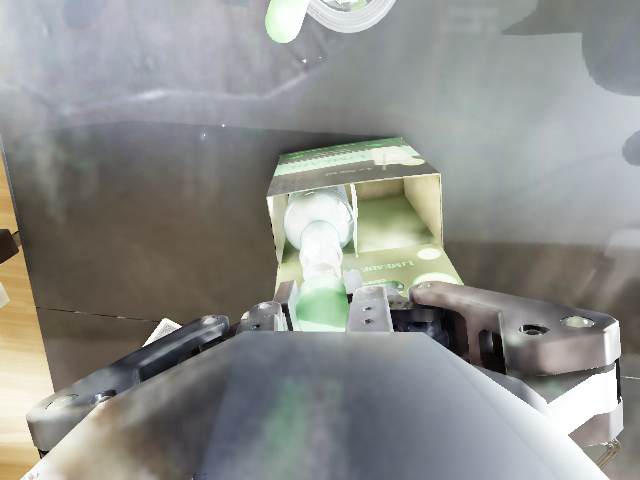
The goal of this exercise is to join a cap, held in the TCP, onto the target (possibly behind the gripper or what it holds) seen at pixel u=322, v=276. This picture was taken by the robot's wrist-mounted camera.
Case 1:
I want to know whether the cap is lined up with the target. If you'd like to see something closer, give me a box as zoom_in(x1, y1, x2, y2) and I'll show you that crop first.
zoom_in(280, 250, 390, 360)
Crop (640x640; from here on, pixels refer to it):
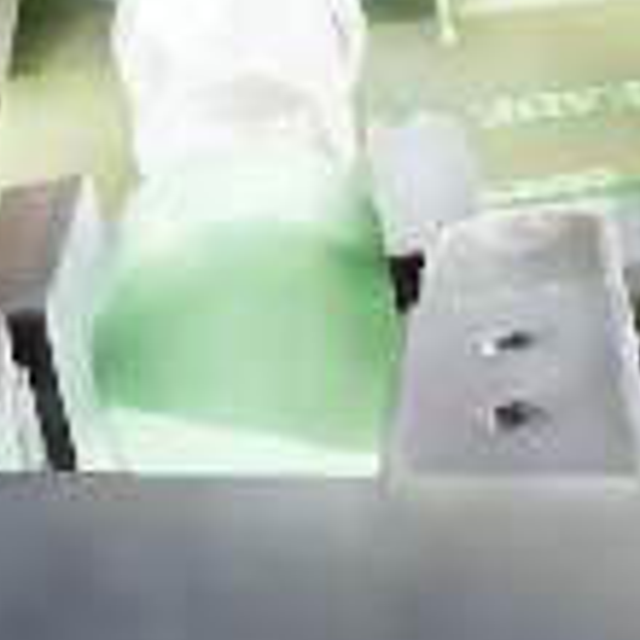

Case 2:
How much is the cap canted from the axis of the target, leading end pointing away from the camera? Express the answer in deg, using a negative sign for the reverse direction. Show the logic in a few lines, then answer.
Leading end at (250, 280)
20 mm back along its center line: (252, 368)
If it were straight, that would be at (260, 440)
The difference has a component of 63.6 px toward the camera
At about 10.44 px/mm, that's 63.6 / 10.44 = 6.1 mm
Its back end leans asin(6.1 / 20) = 18° that way, so its leading end points away from the camera
So: 18
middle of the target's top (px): (244, 154)
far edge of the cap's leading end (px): (258, 420)
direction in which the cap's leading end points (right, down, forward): [0.00, -0.17, 0.99]
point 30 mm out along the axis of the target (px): (257, 362)
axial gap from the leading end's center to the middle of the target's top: 19.1 mm
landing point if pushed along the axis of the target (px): (243, 155)
